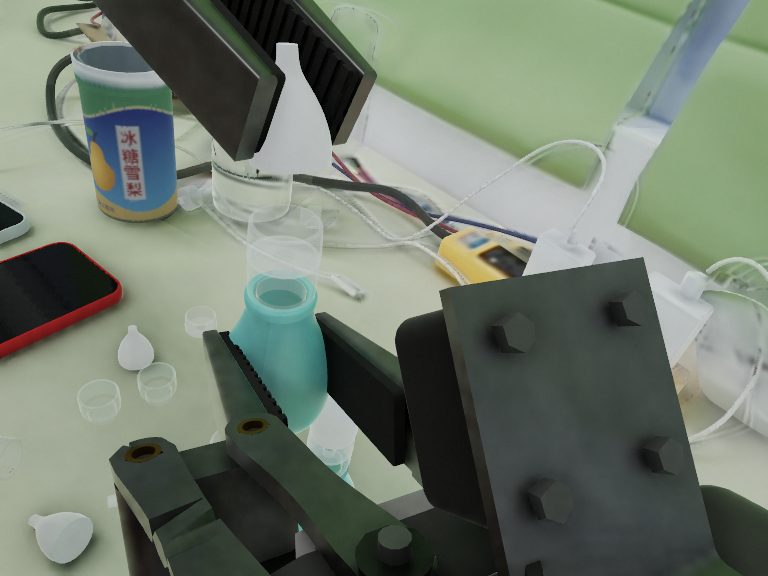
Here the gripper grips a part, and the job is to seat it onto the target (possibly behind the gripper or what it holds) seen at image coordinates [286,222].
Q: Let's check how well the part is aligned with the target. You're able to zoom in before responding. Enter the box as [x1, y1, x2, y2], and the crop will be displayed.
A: [120, 0, 480, 360]
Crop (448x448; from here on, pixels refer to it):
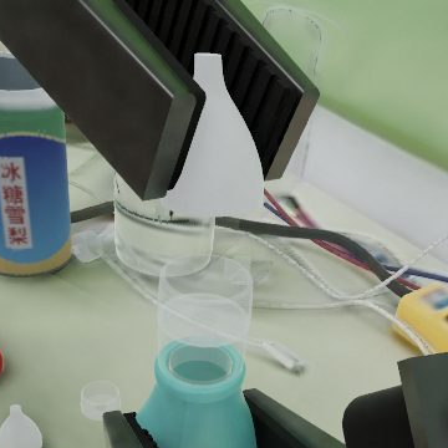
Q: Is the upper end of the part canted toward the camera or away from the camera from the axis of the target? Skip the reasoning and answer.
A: Away
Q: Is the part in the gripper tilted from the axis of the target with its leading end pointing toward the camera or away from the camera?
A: Toward
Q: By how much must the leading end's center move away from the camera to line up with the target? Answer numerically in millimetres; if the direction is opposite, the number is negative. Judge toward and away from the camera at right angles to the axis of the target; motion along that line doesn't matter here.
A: 0
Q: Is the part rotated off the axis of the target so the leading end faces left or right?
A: Right
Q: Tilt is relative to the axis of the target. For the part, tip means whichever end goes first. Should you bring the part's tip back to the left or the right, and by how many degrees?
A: The left, 6°
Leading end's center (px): [211, 201]
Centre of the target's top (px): [207, 276]
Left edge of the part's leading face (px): [159, 200]
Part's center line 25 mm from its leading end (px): [208, 61]
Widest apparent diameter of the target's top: 94 px
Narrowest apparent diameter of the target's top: 50 px
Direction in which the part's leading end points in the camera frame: [-0.06, 0.87, 0.49]
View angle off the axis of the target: 57 degrees
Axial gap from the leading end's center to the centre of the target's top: 17 mm
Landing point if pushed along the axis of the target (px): [205, 275]
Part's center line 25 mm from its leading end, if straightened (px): [223, 68]
